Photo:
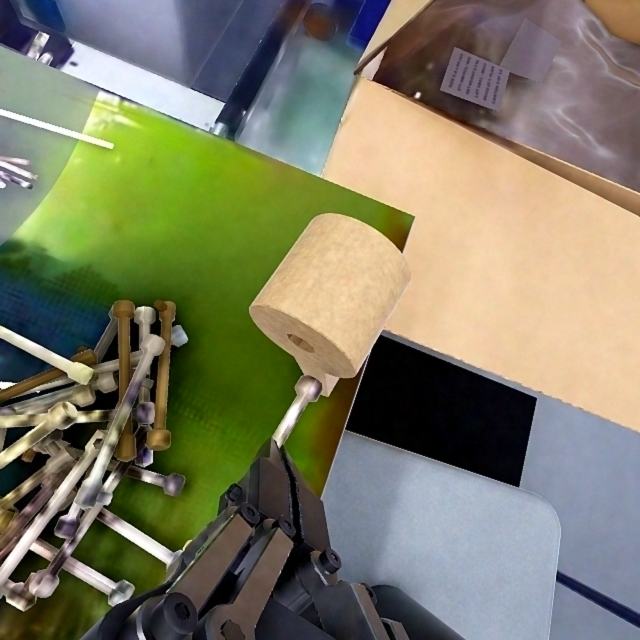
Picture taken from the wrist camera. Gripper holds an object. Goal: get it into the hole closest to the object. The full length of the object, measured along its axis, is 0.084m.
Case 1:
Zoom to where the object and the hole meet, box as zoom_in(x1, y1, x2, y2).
zoom_in(250, 300, 400, 450)
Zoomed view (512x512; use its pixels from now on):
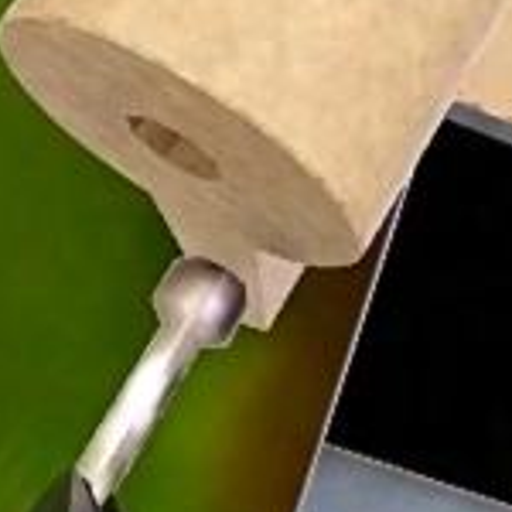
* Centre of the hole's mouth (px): (174, 148)
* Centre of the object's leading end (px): (217, 275)
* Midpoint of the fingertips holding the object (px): (74, 480)
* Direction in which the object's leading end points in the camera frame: [0.49, -0.78, 0.40]
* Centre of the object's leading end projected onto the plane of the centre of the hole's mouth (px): (265, 197)

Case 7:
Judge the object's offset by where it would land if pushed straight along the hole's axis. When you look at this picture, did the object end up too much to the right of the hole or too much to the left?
right

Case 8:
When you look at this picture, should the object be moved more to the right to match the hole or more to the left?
left

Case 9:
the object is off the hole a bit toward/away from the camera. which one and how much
toward, 4 mm

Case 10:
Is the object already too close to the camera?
Yes

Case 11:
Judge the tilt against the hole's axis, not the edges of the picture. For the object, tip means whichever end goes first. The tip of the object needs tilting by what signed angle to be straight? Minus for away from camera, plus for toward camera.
+4°
